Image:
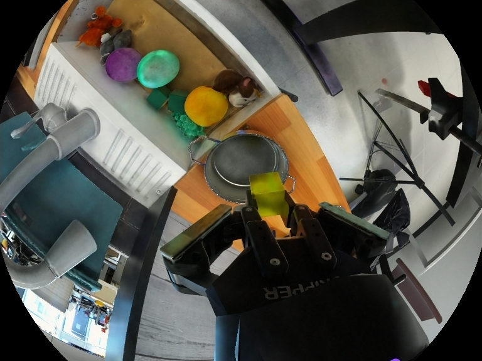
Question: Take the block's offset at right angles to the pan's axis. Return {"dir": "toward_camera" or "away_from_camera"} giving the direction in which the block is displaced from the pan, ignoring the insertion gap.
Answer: {"dir": "toward_camera"}
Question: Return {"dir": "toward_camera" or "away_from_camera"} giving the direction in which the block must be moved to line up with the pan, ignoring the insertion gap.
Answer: {"dir": "away_from_camera"}
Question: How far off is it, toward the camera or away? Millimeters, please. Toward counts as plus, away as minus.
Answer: +3 mm
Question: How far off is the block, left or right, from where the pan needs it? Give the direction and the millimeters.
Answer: 16 mm right
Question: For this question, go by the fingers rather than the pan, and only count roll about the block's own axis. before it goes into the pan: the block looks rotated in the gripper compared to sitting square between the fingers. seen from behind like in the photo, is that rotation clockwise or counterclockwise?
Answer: counterclockwise
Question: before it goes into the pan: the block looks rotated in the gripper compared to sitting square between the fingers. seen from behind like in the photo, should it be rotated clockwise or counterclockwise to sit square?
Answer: clockwise
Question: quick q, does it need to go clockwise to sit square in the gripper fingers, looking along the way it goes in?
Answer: yes
